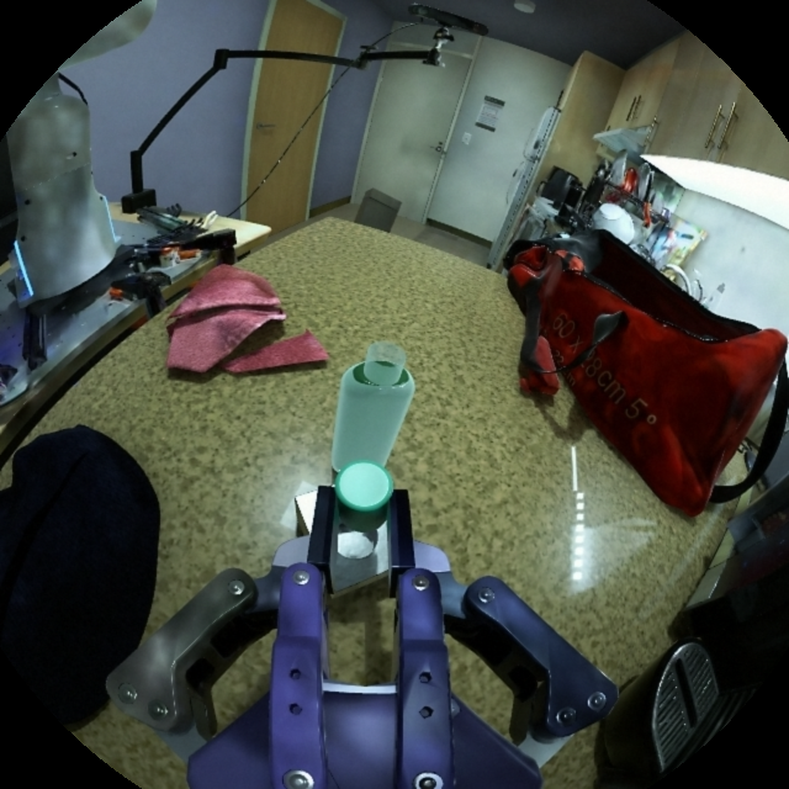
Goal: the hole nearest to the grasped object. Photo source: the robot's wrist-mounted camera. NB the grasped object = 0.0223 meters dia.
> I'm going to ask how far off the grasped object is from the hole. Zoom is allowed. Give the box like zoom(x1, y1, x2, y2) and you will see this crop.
zoom(270, 460, 400, 590)
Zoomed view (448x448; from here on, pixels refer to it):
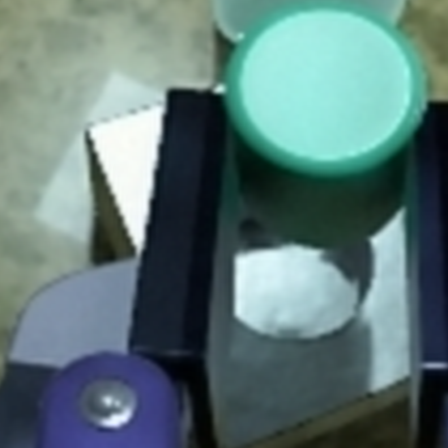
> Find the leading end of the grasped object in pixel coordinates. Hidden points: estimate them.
(323, 169)
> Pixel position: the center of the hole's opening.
(291, 258)
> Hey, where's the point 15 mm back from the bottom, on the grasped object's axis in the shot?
(324, 122)
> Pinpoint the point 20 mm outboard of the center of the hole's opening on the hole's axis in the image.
(308, 217)
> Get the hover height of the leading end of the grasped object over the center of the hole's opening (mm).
34.6
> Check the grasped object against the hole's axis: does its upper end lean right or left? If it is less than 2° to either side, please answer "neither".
Left
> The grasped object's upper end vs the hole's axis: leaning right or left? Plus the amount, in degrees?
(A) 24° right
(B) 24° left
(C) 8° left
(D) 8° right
C
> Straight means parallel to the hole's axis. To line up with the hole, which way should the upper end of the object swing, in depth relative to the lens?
Away from the lens
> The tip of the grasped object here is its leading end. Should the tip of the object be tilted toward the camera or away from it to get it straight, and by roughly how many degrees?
Toward the camera, 2°
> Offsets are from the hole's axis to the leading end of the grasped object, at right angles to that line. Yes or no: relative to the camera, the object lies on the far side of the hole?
Yes
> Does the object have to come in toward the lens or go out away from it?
in
